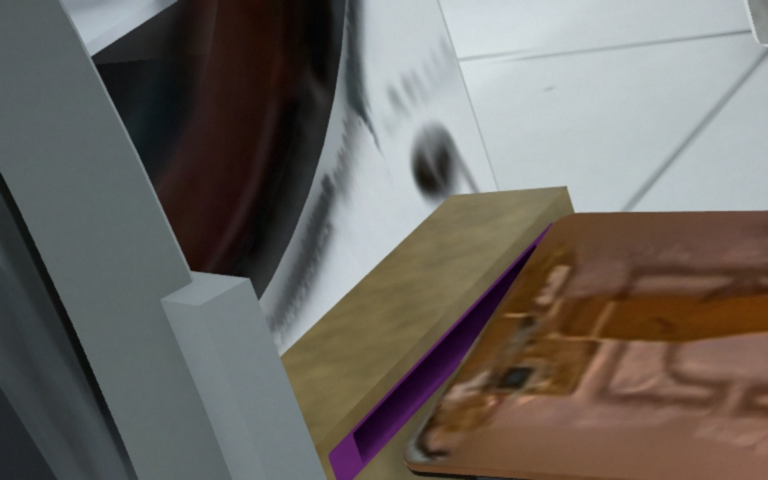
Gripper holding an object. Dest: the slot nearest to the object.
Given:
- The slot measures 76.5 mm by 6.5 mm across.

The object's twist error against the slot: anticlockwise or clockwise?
The twist error is anticlockwise.
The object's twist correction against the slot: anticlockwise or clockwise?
The twist correction is clockwise.
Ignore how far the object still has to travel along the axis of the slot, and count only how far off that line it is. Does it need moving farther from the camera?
Yes.
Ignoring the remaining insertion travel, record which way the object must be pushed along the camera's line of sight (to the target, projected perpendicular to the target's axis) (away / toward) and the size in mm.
Away, 2.0 mm
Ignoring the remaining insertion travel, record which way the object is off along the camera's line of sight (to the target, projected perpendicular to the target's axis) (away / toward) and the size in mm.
Toward, 2.0 mm
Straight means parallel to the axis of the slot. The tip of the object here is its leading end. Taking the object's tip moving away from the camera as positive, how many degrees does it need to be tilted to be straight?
-2°
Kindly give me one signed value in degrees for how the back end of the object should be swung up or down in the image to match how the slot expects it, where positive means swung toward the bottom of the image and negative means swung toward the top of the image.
-3°
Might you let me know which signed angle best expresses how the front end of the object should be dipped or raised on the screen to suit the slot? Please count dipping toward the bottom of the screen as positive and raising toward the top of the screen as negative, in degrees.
+3°
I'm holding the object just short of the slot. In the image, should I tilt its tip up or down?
Down
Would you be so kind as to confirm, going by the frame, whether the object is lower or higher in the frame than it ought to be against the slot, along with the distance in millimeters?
Higher, 1.8 mm
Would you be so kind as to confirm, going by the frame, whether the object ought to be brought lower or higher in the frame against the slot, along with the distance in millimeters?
Lower, 1.8 mm
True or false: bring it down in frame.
True
